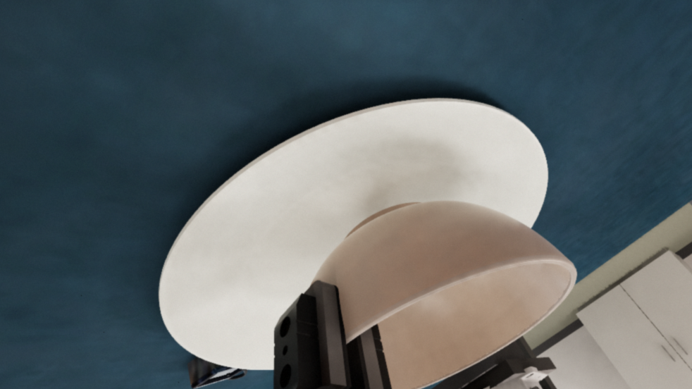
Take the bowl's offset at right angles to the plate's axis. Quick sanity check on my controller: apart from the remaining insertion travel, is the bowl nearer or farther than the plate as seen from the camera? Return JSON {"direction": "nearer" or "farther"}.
{"direction": "nearer"}
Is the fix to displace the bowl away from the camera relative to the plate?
Yes
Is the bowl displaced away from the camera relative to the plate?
No
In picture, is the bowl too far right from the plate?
Yes
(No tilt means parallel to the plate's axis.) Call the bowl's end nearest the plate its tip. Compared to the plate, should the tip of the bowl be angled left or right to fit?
Left.
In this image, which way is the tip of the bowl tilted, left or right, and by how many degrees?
Right, 1.9 degrees
